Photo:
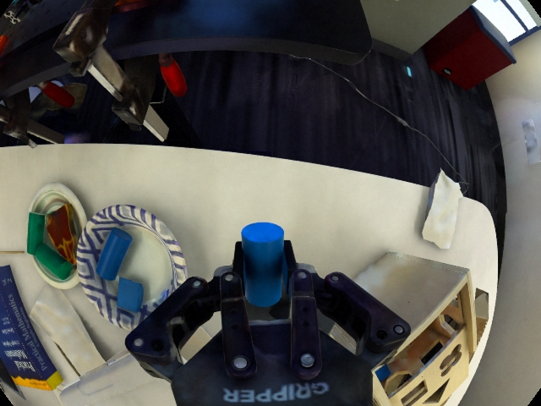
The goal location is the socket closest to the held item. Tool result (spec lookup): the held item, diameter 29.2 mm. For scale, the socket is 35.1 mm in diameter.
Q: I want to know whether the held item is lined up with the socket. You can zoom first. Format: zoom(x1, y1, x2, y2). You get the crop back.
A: zoom(200, 230, 340, 370)
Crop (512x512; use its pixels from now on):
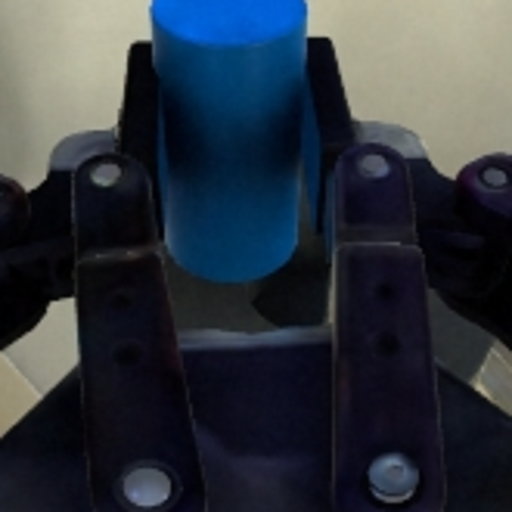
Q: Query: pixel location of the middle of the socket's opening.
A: (317,276)
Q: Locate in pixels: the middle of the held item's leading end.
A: (231,236)
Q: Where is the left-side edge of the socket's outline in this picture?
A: (243,275)
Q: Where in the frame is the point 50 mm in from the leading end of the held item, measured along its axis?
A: (229,49)
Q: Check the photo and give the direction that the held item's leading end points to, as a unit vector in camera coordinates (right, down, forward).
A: [-0.01, 0.93, 0.36]
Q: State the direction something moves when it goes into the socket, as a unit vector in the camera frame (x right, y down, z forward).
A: [0.00, 0.89, 0.46]
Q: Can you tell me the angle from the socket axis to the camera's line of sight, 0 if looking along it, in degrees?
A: 37.0 deg
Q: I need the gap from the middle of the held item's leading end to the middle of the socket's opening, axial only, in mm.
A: 16 mm
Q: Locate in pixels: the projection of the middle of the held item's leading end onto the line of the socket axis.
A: (321,233)
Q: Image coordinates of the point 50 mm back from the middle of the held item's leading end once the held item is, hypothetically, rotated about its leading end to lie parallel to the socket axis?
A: (226,64)
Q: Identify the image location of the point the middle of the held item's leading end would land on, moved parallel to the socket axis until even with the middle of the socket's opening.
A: (232,279)
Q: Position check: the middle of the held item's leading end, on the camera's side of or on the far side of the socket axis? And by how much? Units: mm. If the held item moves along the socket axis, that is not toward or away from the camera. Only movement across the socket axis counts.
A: camera's side, 2 mm
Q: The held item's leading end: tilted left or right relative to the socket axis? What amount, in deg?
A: left, 0.1 deg
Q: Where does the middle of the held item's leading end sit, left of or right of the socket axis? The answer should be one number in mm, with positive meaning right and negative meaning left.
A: -20
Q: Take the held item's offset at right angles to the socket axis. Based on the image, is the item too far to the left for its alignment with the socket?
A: Yes
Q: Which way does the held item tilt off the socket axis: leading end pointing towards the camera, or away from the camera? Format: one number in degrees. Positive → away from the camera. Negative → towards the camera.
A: -5.8
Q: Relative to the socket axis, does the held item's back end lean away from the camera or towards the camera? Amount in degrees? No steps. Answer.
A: away, 5.8 deg
